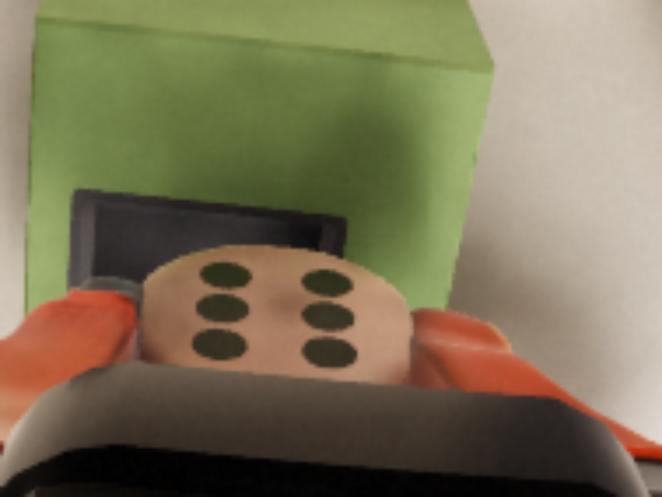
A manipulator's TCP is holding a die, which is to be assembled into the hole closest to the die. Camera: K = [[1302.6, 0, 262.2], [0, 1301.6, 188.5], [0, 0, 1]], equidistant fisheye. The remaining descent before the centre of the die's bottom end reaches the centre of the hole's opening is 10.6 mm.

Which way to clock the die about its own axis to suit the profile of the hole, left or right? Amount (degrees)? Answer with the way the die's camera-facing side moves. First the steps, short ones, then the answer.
Across its leading end, its midline runs from (146, 342) to (387, 360)
Matched to the hole, that would run from (146, 338) to (386, 364)
So it's rolled about 2° left
So: Right, 2°
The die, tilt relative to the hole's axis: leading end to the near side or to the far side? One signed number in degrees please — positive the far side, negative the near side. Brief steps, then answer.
If it were straight, the die would be seen about 34° from end-on
It's seen about 35° from end-on
Its back end leans 35 - 34 = 1° to the far side, so its leading end points to the near side
So: -1
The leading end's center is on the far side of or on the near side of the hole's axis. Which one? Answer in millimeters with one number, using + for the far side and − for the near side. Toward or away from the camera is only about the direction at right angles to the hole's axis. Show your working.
Leading end at (267, 352), hole at (198, 323)
Gap along the axis ≈ 10.6 mm
Pushed straight in, it lands at (268, 302)
Its miss has a component of 24.8 px to the near side
Scale that way ≈ 6.96 px/mm
Offset = 24.8 / 6.96 = 3.6 mm
So: -3.6
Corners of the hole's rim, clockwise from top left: (82, 198), (337, 225), (303, 435), (72, 410)
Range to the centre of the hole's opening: 15.9 cm
